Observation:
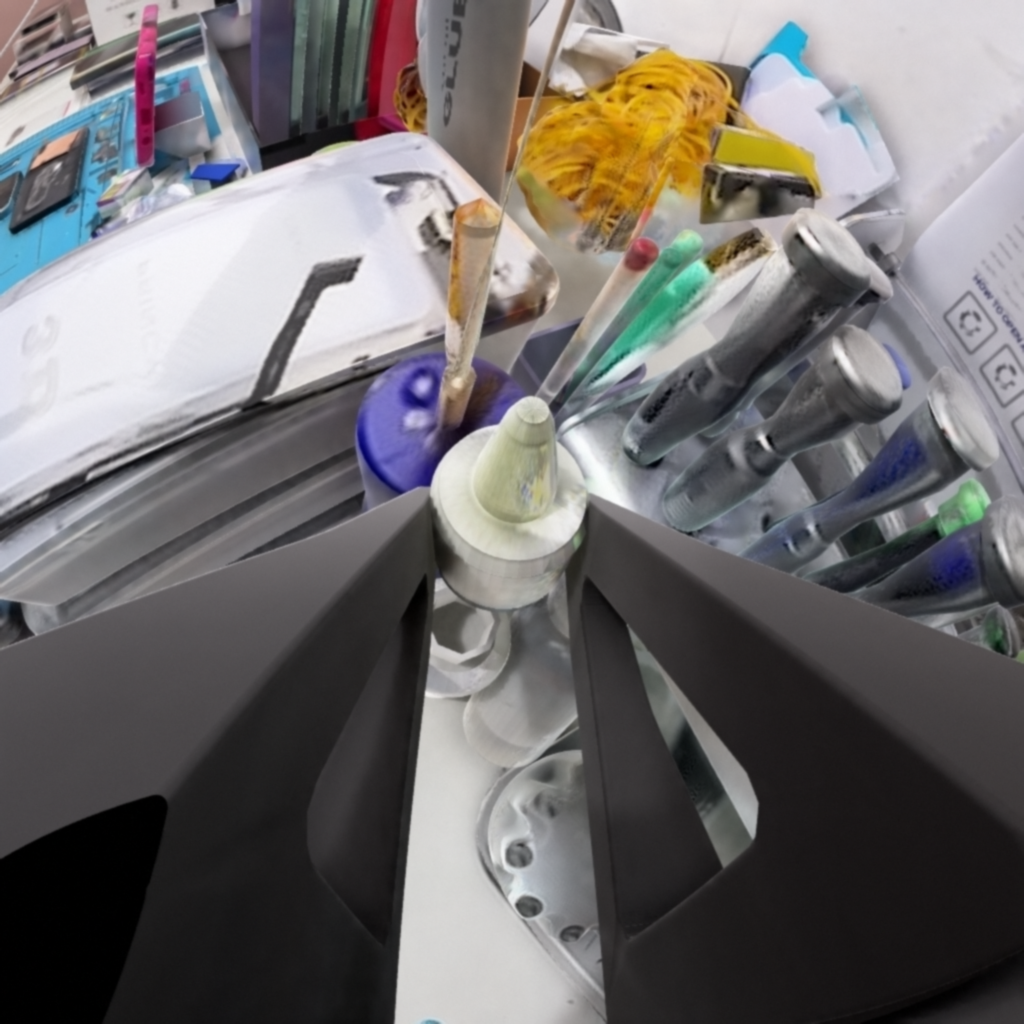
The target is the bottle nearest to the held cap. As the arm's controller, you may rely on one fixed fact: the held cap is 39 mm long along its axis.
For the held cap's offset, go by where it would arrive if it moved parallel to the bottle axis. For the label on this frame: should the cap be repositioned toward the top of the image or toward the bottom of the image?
Bottom

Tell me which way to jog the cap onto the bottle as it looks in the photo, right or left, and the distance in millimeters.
Left, 3.4 millimeters

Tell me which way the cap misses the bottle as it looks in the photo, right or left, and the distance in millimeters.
Right, 3.4 millimeters

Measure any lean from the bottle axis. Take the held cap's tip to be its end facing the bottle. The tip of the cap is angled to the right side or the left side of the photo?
It is angled to the right side.

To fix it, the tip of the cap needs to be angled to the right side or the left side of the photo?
It needs to be angled to the left side.

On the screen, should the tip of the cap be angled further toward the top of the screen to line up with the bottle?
Yes
